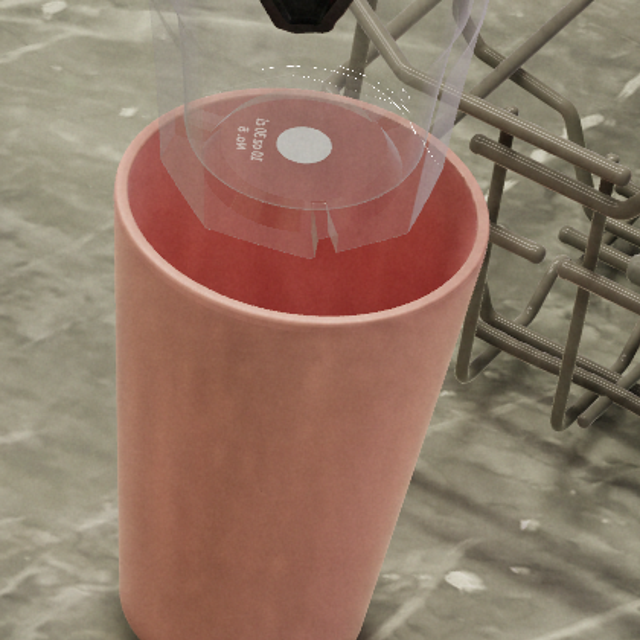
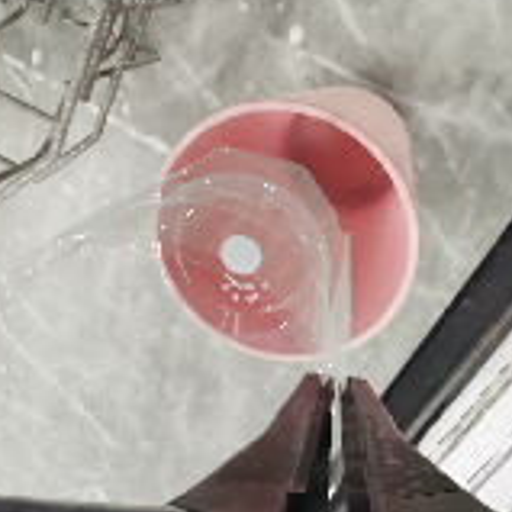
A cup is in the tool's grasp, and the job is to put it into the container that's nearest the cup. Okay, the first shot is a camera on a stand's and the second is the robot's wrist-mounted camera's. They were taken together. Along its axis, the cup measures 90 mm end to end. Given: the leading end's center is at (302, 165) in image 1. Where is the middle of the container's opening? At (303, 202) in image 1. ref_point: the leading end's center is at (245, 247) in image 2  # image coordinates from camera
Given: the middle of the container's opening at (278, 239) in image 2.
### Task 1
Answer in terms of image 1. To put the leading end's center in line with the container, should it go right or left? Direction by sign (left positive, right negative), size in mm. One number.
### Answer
-1.6
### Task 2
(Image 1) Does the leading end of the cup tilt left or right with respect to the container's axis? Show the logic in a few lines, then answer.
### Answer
Leading end at (302, 165)
30 mm back along its center line: (311, 67)
If it were straight, that would be at (317, 63)
The difference has a component of 5.4 px left
At about 4.35 px/mm, that's 5.4 / 4.35 = 1.2 mm
Its rear end leans asin(1.2 / 30) = 2° that way, so its leading end points right
Final answer: Right
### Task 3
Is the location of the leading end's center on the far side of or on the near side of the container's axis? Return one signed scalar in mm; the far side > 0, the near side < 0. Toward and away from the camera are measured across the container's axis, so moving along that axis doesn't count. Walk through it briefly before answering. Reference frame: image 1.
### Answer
Image 1: leading end at (302, 165), container at (303, 202)
Image 2: leading end at (245, 247), container at (278, 239)
Let g be the gap along the axis, d the offset away from image 1's camera, and s the offset to the right in image 1
s ≈ -1.6 mm
In image 1 it looks 8.5 mm out along the axis: 0.79 g + 0.62 d = 8.5
In image 2 it looks -6.9 mm across the axis (right is positive): -0.8 d - 0.6 s = -6.9
Solving: g = 3.0 mm, d = 9.8 mm
Final answer: 9.8
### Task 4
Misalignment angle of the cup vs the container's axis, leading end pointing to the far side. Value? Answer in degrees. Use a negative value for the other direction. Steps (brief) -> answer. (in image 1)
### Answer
Leading end at (302, 165)
30 mm back along its center line: (311, 67)
If it were straight, that would be at (317, 63)
The difference has a component of 4.5 px to the near side
At about 2.6 px/mm, that's 4.5 / 2.6 = 1.7 mm
Its rear end leans asin(1.7 / 30) = 3° that way, so its leading end points to the far side
Final answer: 3
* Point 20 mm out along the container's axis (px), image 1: (313, 135)
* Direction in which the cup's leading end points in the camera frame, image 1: [-0.13, 0.72, 0.68]
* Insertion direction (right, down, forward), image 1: [-0.17, 0.75, 0.64]
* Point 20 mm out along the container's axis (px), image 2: (260, 263)
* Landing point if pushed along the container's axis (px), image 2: (248, 243)
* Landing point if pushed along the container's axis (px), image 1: (300, 175)
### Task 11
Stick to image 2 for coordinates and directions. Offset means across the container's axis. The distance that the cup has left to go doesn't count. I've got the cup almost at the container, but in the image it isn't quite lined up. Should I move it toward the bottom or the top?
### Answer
top
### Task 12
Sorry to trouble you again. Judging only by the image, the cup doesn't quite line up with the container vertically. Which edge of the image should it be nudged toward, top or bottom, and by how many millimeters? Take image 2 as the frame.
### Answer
Top, 1.7 mm
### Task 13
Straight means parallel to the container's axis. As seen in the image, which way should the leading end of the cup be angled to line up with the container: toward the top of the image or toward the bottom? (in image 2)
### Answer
bottom
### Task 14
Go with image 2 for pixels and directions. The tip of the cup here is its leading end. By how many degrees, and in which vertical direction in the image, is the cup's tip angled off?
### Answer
2° up
